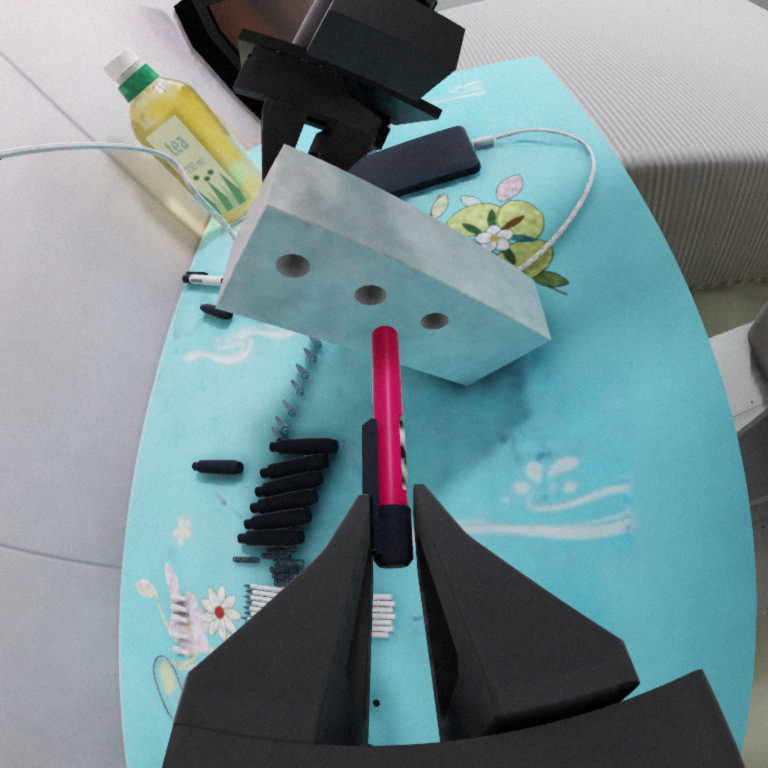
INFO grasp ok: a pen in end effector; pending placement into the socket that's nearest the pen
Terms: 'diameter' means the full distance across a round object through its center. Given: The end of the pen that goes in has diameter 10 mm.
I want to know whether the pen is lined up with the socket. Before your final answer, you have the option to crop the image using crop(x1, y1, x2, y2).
crop(280, 250, 480, 450)
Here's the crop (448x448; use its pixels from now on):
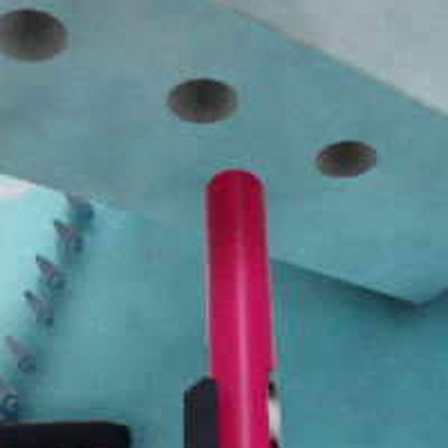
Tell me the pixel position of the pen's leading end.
(234, 187)
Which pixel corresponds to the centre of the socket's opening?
(202, 101)
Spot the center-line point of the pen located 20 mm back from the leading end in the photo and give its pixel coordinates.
(238, 284)
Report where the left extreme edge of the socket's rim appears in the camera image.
(166, 103)
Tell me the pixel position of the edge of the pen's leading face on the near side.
(234, 167)
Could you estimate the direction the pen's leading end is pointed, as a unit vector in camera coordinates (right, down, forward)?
[-0.03, -0.83, 0.56]
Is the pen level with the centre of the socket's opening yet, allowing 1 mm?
No
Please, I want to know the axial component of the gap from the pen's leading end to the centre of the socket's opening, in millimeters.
17
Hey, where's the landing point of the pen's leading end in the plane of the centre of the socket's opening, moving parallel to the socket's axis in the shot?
(231, 106)
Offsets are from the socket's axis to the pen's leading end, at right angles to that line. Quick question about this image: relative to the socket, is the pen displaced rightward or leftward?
It's displaced rightward.
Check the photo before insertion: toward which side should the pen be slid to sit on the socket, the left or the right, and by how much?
The left, 5 mm
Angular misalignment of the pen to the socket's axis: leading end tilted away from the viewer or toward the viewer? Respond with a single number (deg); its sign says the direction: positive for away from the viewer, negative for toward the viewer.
8.0
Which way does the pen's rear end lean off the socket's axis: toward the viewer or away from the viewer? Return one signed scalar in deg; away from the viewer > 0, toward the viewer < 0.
-8.0
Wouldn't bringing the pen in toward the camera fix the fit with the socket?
Yes
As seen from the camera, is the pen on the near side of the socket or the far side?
far
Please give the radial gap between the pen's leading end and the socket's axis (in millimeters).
5
